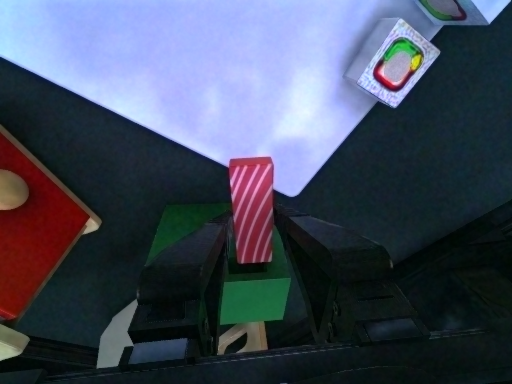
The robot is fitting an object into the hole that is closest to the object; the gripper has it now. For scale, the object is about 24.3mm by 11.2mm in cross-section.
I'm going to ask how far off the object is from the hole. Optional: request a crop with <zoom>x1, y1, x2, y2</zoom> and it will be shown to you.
<zoom>210, 160, 360, 310</zoom>
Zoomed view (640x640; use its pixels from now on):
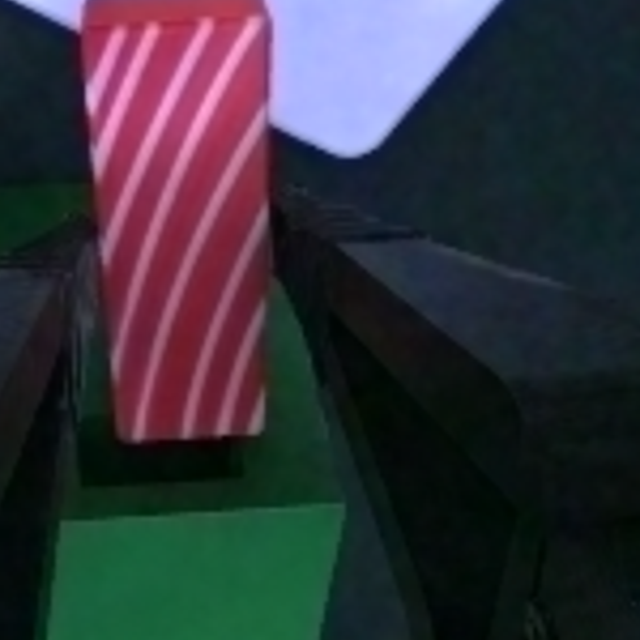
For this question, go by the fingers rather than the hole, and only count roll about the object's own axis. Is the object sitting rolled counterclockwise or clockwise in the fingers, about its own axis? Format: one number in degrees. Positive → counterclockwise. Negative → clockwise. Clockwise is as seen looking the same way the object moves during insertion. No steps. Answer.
-1
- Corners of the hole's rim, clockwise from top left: (75, 416), (234, 407), (245, 478), (75, 488)
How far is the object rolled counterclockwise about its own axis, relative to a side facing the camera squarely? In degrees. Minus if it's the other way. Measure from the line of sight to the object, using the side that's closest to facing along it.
2
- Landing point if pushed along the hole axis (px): (188, 429)
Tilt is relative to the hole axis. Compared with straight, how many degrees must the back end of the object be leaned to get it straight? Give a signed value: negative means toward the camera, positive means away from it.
-4°
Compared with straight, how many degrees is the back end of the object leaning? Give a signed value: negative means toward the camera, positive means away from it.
+4°
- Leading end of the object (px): (189, 415)
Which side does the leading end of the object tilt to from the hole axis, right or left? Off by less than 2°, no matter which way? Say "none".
Right
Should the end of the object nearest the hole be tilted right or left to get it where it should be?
left
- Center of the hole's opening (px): (158, 446)
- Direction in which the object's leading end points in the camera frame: [0.03, 0.86, 0.51]
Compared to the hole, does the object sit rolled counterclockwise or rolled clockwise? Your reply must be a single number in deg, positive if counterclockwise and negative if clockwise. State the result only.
-2
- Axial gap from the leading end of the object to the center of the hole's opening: 3.9 mm
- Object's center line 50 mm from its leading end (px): (179, 164)
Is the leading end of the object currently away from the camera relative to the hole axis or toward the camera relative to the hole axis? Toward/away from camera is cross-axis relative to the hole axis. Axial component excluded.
Away
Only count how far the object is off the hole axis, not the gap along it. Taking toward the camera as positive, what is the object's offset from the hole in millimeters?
-3.6 mm
